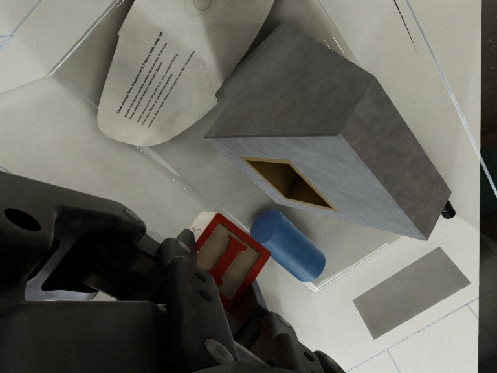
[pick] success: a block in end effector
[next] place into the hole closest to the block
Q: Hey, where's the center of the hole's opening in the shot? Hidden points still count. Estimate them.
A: (287, 183)
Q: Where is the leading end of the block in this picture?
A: (234, 230)
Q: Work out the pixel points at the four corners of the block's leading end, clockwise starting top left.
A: (201, 210), (217, 211), (272, 253), (247, 245)
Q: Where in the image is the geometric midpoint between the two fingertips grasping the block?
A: (207, 271)
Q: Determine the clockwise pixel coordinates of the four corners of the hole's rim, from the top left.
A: (245, 159), (288, 163), (332, 208), (286, 198)
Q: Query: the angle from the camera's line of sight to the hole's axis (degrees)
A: 72.7
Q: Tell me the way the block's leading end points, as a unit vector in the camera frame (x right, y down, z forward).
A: [0.56, -0.79, 0.24]
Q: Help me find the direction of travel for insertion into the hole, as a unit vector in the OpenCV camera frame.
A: [0.55, -0.81, 0.23]
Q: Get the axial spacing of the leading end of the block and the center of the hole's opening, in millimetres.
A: 29.7
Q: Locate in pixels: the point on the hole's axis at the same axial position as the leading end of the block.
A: (251, 238)
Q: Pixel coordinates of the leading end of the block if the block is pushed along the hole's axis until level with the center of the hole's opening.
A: (269, 177)
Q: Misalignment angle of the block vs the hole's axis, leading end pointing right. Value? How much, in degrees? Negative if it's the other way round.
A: +1.3
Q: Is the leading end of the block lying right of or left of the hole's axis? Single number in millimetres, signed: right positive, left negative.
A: -8.1
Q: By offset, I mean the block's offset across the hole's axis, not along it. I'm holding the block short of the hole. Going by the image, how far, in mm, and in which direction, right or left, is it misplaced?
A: 8.1 mm, left
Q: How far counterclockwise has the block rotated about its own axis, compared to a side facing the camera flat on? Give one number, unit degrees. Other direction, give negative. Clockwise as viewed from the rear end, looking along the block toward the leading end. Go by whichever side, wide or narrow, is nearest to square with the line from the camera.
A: -16.7
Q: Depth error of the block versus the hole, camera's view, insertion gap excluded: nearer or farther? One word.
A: farther
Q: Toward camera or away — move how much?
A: 7.3 mm toward the camera.
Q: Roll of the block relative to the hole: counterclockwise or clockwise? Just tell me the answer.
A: Counterclockwise
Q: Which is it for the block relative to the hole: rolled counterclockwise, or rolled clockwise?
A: Counterclockwise
